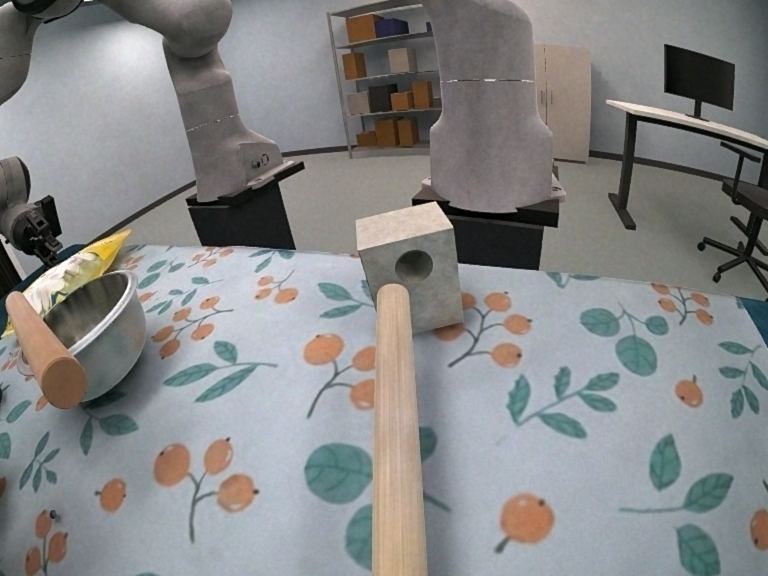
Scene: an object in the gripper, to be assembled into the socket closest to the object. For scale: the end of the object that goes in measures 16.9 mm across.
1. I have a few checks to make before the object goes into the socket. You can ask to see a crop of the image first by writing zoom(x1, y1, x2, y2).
zoom(280, 190, 480, 390)
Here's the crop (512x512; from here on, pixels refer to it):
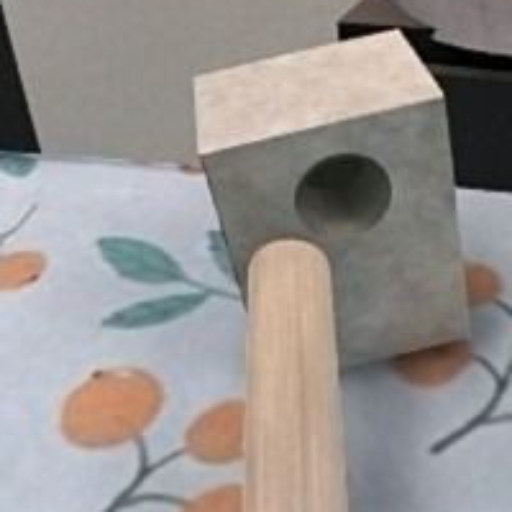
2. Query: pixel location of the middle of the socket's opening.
(343, 197)
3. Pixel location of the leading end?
(289, 269)
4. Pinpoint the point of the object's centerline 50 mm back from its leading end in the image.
(294, 459)
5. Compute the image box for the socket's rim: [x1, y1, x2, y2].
[294, 153, 391, 238]
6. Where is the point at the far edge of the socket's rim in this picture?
(353, 237)
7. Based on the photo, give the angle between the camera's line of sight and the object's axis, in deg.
39.5°
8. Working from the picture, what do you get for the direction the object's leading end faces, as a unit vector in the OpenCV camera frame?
[0.00, -0.62, 0.79]
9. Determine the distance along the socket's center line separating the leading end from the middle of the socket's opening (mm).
16.4 mm
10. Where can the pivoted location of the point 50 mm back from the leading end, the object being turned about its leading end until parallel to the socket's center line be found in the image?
(325, 442)
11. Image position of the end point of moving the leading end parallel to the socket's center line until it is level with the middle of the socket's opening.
(280, 227)
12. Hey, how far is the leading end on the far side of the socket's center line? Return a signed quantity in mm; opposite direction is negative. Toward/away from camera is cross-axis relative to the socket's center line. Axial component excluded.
3.3
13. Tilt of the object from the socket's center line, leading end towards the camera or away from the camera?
towards
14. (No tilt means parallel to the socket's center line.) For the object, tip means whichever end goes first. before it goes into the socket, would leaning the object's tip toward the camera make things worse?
yes
